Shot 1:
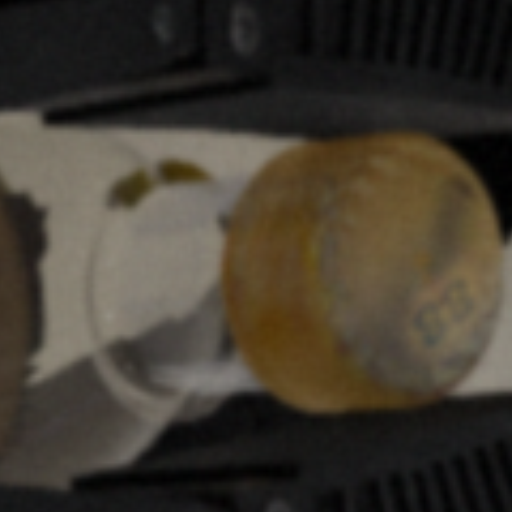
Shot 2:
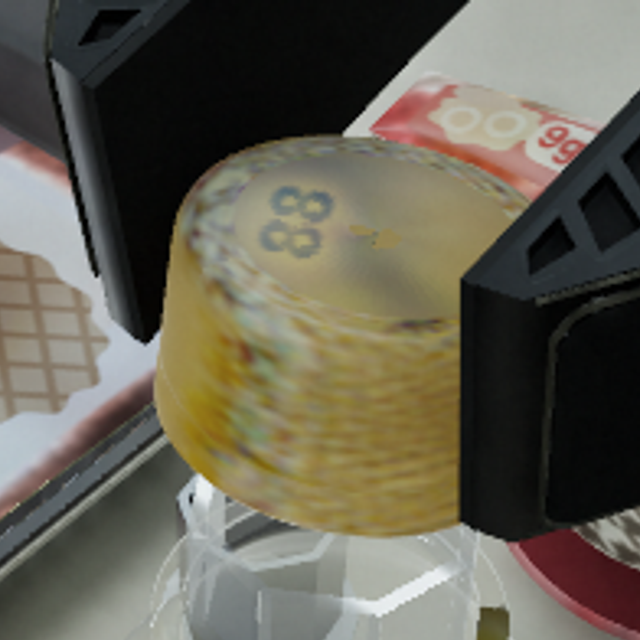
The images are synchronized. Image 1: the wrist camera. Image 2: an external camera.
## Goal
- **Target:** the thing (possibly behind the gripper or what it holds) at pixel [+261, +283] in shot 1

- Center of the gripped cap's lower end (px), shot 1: (320, 276)
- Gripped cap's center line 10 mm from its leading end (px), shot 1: (378, 271)
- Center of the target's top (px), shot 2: (339, 497)
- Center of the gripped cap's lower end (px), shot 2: (348, 412)
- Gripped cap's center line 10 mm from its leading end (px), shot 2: (367, 307)
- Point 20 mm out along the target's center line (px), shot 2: (354, 317)
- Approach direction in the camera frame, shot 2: [-0.08, 0.64, 0.76]
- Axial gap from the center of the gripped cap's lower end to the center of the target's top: 9.7 mm
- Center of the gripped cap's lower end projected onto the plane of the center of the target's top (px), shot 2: (342, 494)
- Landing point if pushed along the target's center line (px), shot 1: (259, 283)

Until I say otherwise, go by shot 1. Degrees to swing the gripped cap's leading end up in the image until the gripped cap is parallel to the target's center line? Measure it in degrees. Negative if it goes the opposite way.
-1

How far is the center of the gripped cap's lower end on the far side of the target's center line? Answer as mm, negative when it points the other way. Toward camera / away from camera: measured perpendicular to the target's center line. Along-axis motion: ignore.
-0.4

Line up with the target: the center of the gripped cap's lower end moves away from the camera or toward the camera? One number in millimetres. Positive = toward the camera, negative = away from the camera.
-0.4

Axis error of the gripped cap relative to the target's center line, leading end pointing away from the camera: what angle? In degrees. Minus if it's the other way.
9

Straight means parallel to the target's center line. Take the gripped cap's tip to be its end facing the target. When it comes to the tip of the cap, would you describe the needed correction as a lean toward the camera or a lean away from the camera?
Toward

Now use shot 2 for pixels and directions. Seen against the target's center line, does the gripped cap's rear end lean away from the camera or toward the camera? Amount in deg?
8° away

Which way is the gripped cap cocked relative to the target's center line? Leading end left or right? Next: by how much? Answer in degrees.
4° left

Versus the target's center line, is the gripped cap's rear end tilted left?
No
